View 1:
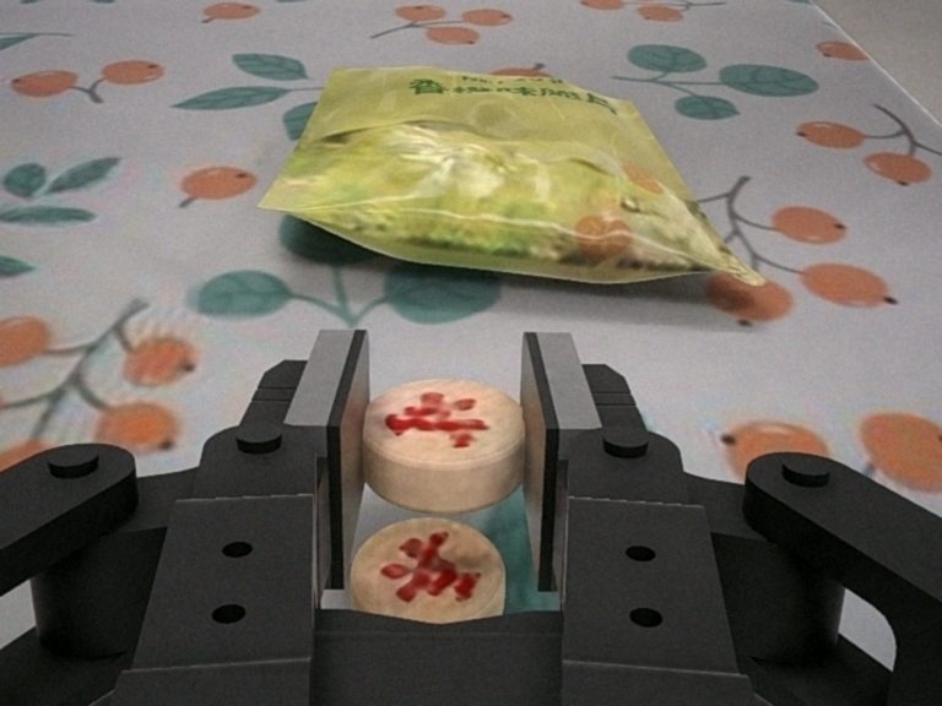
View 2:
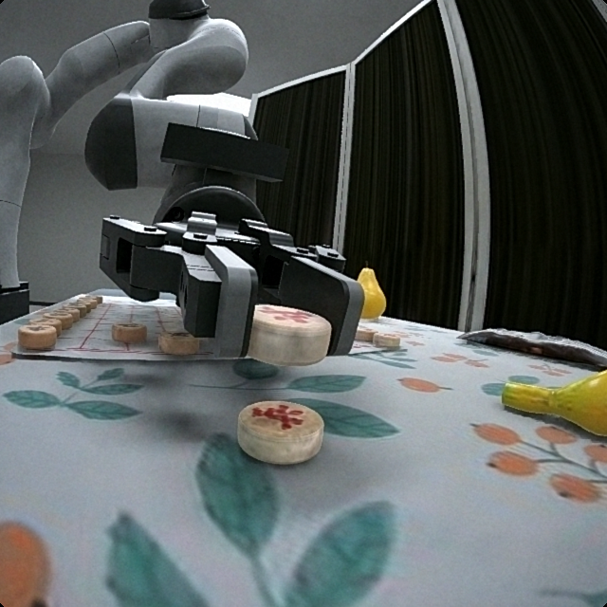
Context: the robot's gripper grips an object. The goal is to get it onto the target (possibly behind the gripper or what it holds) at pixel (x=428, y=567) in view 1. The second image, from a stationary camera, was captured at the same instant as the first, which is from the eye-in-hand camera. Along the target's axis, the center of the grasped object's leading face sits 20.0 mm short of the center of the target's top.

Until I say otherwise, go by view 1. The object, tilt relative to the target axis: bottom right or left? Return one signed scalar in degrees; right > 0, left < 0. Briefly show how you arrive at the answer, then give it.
Bottom at (443, 470)
10 mm back along its center line: (444, 412)
If it were straight, that would be at (444, 417)
The difference has a component of 0.3 px left
At about 6.94 px/mm, that's 0.3 / 6.94 = 0.0 mm
Its top leans asin(0.0 / 10) = 0° that way
Answer: 0

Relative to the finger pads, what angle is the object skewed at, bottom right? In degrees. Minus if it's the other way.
0

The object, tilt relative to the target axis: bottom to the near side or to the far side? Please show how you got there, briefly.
If it were straight, the object would be seen about 50° from end-on
It's seen about 57° from end-on
Its top leans 57 - 50 = 7° to the far side, so its bottom points to the near side
Answer: Near side
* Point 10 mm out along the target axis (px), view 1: (428, 520)
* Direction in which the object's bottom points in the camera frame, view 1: [-0.02, 0.89, 0.45]
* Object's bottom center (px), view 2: (280, 349)
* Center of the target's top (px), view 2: (281, 415)
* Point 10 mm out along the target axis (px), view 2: (284, 384)
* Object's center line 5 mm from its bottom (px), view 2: (282, 332)
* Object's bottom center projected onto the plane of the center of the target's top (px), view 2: (274, 416)
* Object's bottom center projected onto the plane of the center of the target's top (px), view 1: (442, 566)

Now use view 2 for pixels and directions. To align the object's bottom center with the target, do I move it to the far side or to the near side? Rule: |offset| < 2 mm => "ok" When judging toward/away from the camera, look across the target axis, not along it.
ok

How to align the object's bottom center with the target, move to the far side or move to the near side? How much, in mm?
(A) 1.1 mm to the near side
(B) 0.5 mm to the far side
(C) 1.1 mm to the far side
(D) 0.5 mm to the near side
C
